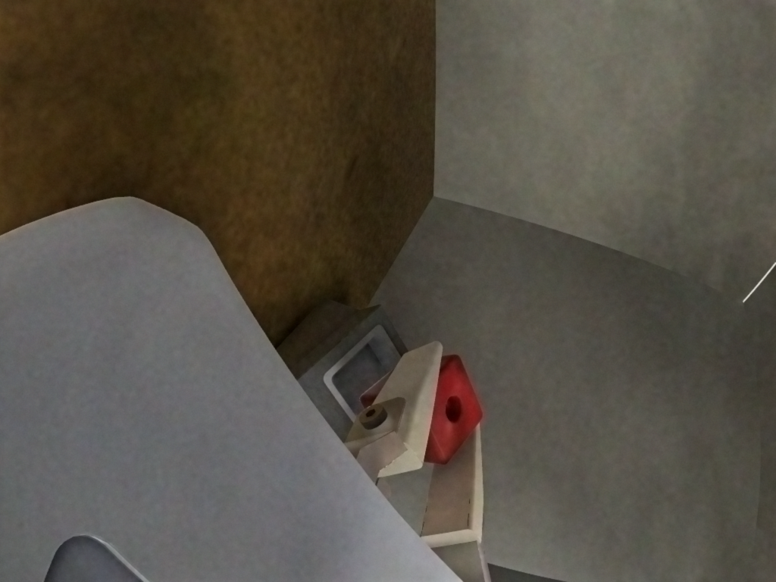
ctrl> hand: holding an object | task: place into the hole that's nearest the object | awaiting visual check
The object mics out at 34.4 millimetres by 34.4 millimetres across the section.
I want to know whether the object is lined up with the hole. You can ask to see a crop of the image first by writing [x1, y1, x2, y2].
[220, 250, 490, 520]
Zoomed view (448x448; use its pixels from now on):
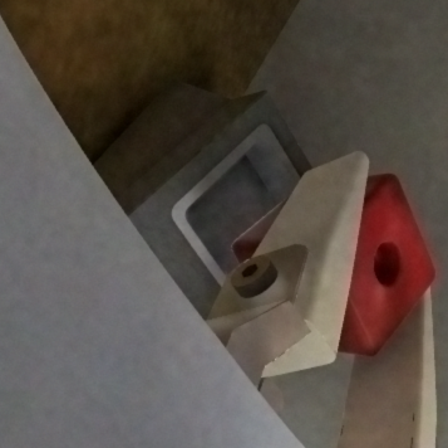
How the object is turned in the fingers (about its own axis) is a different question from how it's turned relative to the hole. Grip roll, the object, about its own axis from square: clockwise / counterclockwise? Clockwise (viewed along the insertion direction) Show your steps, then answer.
Across its leading end, its midline runs from (267, 211) to (315, 307)
Square in the fingers, that would run from (262, 215) to (319, 302)
So it's rolled about 8° clockwise
=> clockwise
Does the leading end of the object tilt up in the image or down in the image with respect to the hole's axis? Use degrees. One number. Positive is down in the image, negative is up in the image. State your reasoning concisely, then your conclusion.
Leading end at (292, 261)
30 mm back along its center line: (374, 263)
If it were straight, that would be at (374, 263)
The difference has a component of 0.0 px up in the image
At about 3.97 px/mm, that's 0.0 / 3.97 = 0.0 mm
Its tail end leans asin(0.0 / 30) = 0° that way
=> 0
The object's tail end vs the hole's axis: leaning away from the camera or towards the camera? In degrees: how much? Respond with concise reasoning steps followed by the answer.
If it were straight, the object would be seen about 43° from end-on
It's seen about 43° from end-on
Its tail end leans 43 - 43 = 0°
=> 0 deg
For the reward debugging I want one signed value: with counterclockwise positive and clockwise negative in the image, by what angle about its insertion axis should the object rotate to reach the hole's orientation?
8°
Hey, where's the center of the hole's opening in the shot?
(259, 223)
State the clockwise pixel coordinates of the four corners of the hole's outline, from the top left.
(181, 213), (264, 134), (323, 230), (254, 314)
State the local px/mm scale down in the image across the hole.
3.3
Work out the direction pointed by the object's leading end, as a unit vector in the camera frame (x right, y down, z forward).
[-0.67, 0.21, 0.71]
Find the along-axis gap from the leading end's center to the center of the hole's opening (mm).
12.5 mm
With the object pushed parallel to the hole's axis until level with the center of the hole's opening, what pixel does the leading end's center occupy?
(263, 260)
